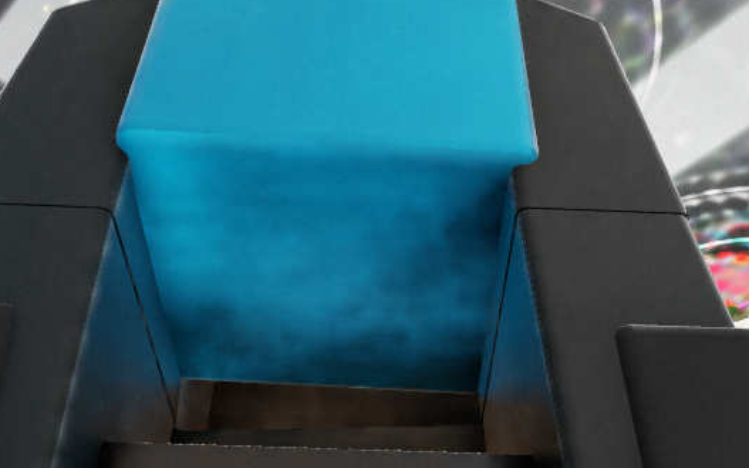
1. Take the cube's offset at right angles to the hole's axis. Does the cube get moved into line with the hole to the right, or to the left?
right
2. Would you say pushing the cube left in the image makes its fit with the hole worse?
Yes
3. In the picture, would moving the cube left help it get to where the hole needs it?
No
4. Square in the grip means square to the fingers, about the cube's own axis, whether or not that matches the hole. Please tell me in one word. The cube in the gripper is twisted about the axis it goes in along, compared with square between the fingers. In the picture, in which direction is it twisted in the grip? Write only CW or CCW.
CW
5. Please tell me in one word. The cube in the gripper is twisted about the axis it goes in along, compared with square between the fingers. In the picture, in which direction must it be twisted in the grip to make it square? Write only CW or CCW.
CCW
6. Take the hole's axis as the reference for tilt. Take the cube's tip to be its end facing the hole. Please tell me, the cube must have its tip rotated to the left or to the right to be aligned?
To the right.
